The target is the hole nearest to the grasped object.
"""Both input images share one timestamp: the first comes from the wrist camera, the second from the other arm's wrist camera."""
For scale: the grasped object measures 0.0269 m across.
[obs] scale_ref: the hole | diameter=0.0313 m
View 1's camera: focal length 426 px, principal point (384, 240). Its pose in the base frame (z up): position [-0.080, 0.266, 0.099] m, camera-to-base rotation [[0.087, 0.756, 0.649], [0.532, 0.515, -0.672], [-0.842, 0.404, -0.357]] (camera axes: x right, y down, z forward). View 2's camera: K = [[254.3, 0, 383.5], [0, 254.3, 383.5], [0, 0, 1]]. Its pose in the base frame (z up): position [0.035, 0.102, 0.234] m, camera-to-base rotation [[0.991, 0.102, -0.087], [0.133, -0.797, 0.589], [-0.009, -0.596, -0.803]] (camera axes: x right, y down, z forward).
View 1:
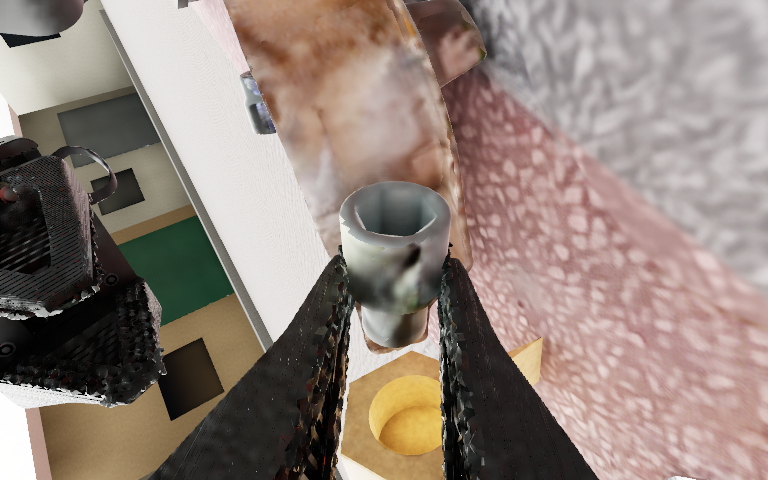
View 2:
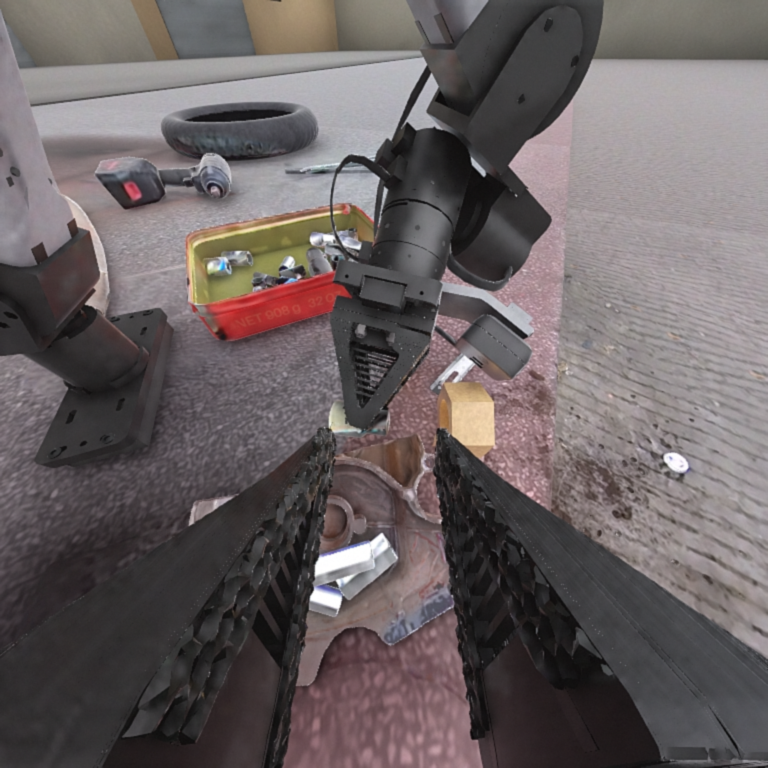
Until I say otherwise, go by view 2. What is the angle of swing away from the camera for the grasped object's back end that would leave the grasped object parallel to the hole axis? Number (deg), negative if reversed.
-8

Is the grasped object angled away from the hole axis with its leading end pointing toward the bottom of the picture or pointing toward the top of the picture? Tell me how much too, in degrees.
down, 6 degrees

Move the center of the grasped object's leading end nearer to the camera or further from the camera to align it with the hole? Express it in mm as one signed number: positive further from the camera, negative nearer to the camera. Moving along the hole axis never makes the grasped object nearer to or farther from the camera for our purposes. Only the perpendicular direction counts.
0.1

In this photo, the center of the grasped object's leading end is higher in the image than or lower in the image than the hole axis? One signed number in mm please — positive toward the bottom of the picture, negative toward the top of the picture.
2.3
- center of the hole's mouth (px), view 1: (412, 411)
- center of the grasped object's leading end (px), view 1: (394, 322)
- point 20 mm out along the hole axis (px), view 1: (405, 375)
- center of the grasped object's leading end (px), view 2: (388, 423)
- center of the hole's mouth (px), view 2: (443, 420)
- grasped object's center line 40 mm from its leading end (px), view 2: (338, 417)
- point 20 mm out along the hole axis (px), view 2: (417, 420)
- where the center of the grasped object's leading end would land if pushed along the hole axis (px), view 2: (443, 423)
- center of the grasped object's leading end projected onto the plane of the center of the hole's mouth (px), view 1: (411, 406)

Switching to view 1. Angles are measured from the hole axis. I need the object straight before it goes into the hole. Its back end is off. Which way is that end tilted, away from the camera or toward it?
Toward the camera.

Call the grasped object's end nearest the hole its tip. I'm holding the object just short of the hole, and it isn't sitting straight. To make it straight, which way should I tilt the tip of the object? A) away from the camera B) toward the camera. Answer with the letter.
B
